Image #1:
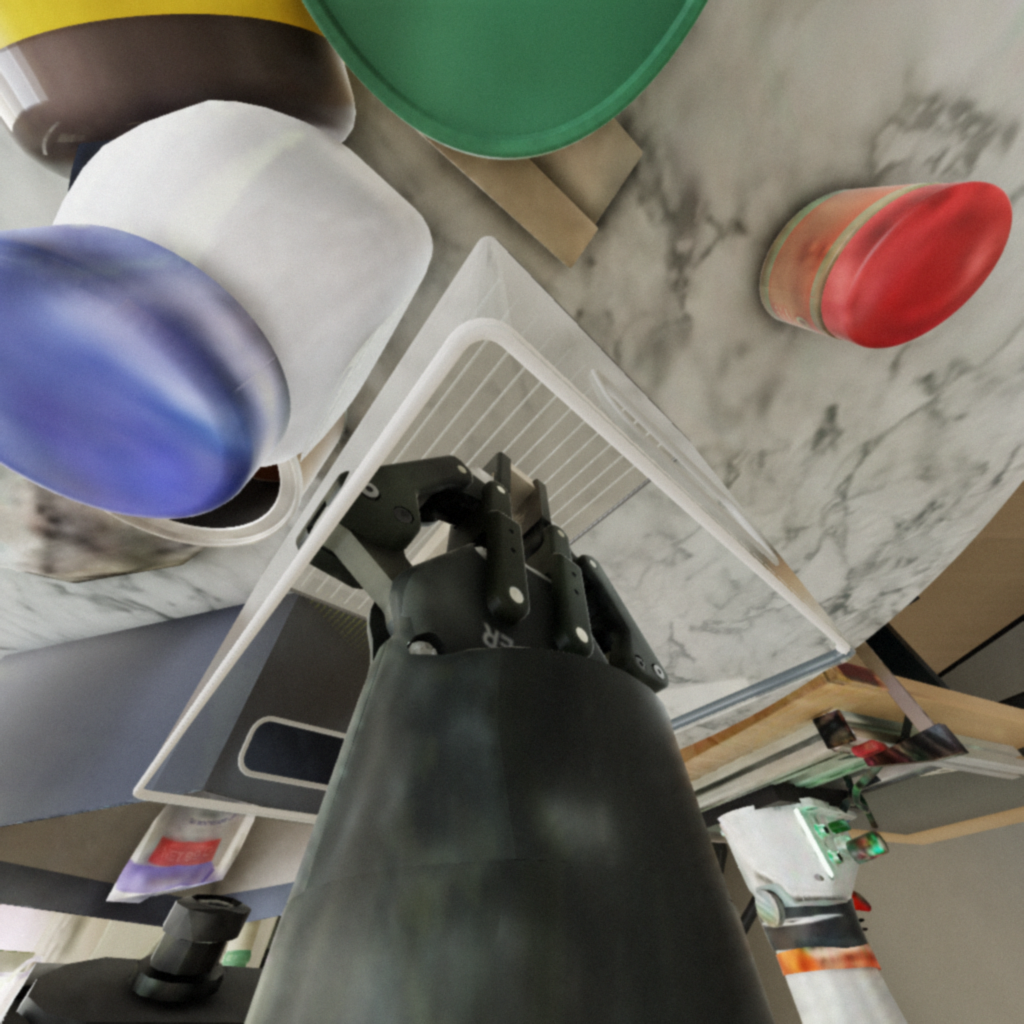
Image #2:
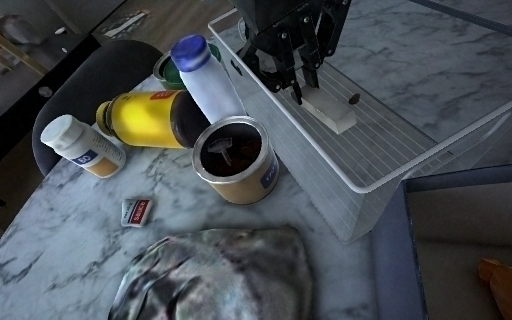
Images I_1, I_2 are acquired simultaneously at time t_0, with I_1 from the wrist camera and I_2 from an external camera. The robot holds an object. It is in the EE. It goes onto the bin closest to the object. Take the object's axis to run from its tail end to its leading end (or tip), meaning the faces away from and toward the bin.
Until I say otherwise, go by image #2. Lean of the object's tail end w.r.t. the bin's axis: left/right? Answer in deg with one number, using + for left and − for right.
12

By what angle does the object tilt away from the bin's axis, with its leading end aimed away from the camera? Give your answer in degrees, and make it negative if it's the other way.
-10

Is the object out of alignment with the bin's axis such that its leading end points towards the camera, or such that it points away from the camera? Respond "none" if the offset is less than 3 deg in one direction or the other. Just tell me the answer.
towards

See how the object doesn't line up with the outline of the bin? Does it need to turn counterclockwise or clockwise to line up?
counterclockwise

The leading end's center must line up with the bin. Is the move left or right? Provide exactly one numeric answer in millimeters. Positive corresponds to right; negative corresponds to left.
4.5

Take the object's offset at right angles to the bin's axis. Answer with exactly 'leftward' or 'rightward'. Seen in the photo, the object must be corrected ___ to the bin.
rightward

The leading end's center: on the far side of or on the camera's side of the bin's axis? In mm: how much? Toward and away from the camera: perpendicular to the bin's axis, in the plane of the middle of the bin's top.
far side, 8.4 mm

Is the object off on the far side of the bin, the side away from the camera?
Yes
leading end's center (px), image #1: [462, 531]
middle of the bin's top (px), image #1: [453, 518]
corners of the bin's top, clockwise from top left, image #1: [485, 227], [697, 443], [439, 649], [258, 579]
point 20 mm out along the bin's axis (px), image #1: [451, 541]
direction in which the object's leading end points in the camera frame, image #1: [-0.15, -0.41, 0.90]
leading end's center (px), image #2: [323, 111]
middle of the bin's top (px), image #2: [327, 126]
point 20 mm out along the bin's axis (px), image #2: [327, 116]
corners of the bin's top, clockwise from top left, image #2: [239, 101], [318, 55], [472, 168], [344, 247]
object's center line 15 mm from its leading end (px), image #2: [320, 101]
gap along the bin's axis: 19.4 mm
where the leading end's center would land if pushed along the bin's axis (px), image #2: [324, 121]
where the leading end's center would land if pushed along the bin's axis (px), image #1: [464, 509]
